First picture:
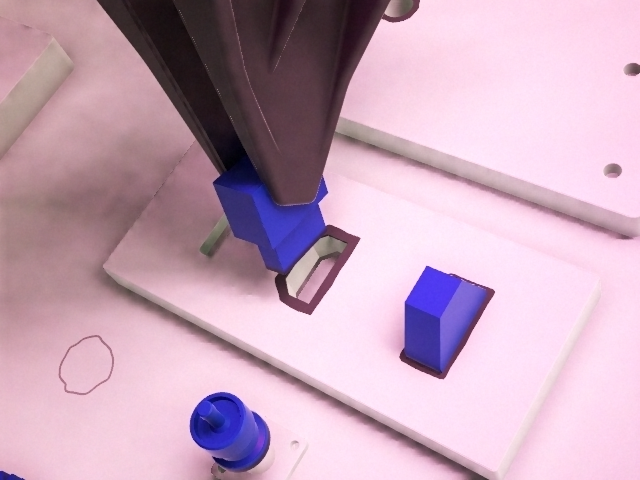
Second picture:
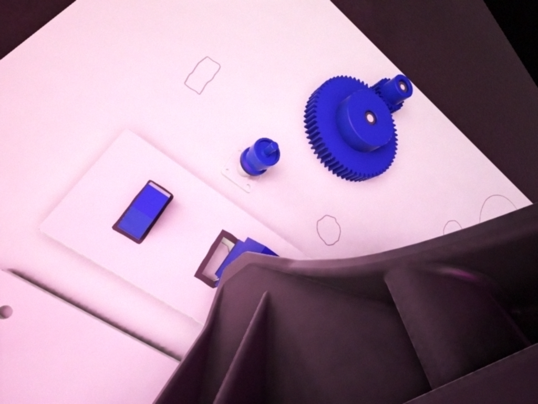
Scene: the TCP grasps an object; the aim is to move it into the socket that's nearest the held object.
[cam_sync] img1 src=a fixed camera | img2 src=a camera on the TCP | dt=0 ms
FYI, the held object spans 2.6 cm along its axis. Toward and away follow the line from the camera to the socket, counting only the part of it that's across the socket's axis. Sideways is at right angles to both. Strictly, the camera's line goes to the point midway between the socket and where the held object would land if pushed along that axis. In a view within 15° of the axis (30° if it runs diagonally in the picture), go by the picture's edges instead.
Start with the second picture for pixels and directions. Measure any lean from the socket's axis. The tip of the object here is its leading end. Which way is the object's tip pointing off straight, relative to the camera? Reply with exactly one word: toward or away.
away
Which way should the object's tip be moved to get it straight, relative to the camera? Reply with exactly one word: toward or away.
toward
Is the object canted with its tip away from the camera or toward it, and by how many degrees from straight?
Tip away from the camera, 4°
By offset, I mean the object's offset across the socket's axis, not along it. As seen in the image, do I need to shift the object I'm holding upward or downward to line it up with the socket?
upward
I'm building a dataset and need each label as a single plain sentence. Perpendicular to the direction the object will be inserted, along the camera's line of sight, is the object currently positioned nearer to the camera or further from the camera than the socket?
It is positioned further from the camera.
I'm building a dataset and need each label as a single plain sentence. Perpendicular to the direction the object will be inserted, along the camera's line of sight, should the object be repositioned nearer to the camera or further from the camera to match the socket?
It should be repositioned nearer to the camera.
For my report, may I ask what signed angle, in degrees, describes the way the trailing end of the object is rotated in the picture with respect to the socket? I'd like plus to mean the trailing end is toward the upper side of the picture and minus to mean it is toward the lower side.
-18°
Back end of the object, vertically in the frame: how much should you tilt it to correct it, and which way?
18°, up
